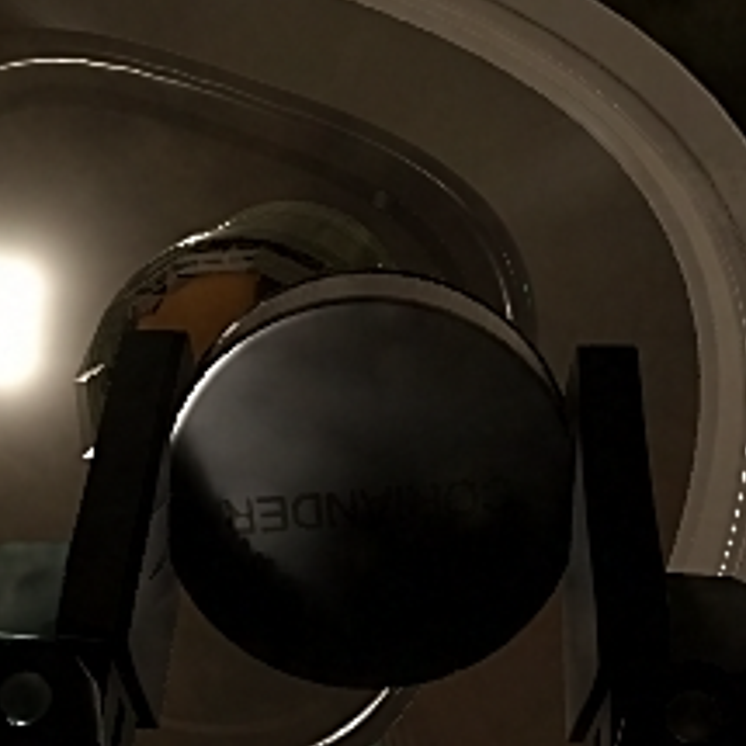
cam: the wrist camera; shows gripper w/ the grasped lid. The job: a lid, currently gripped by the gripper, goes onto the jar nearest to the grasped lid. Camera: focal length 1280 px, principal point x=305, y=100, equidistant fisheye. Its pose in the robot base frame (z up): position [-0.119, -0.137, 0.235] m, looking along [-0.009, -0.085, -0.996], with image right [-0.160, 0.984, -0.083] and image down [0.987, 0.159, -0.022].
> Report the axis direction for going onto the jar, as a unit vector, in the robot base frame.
[0.00, 0.00, -1.00]
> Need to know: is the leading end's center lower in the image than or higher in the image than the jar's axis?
lower
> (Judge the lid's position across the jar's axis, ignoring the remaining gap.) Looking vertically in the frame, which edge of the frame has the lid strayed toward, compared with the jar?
The bottom edge
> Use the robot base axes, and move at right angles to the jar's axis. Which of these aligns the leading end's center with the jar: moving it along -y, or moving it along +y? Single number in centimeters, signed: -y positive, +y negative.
+1.78
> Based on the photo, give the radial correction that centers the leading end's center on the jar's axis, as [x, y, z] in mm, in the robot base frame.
[-0.8, -17.8, 0.0]
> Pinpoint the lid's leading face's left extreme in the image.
x=173, y=456
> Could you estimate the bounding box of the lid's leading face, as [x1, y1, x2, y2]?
[175, 266, 571, 640]
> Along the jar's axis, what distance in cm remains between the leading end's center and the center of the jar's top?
0.81 cm
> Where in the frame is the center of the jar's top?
x=227, y=411
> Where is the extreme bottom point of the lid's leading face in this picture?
x=370, y=640
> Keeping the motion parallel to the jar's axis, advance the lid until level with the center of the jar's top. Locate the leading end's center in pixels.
x=374, y=444
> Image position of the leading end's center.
x=372, y=462
